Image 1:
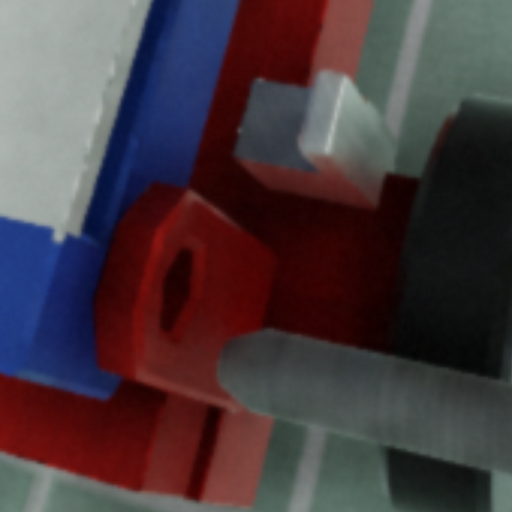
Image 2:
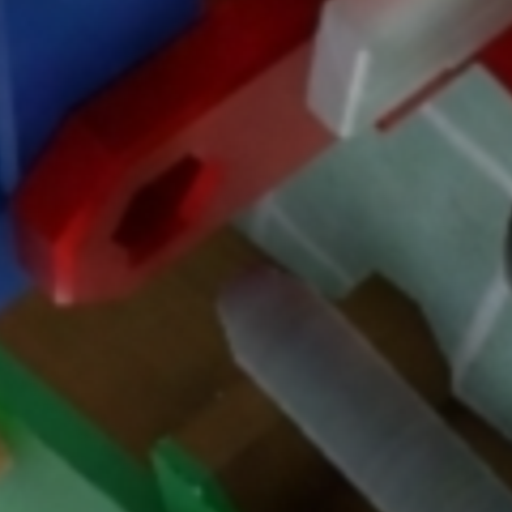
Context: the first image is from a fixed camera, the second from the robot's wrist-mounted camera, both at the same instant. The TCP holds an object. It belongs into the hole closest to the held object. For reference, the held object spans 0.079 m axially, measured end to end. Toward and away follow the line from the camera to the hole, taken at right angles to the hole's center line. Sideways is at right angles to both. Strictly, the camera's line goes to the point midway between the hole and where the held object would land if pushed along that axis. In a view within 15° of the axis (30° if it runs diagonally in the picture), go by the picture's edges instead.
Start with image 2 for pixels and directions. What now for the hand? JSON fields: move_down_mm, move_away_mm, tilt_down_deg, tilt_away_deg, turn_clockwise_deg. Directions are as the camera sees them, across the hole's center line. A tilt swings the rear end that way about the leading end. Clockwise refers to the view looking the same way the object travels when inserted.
{"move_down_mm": 0.0, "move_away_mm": -6.1, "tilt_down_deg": -1, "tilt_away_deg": 1, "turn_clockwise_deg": 0}
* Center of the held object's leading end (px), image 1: (224,361)
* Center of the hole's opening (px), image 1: (183,289)
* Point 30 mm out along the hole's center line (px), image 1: (465,356)
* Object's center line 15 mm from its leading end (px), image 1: (363,394)
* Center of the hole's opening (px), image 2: (164,209)
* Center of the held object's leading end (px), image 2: (237,283)
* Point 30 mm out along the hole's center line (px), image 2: (459,503)
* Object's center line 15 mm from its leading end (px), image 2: (374,426)
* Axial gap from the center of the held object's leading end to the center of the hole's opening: 5.5 mm
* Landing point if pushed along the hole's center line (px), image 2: (185,232)
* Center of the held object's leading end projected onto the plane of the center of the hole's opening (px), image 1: (175,349)
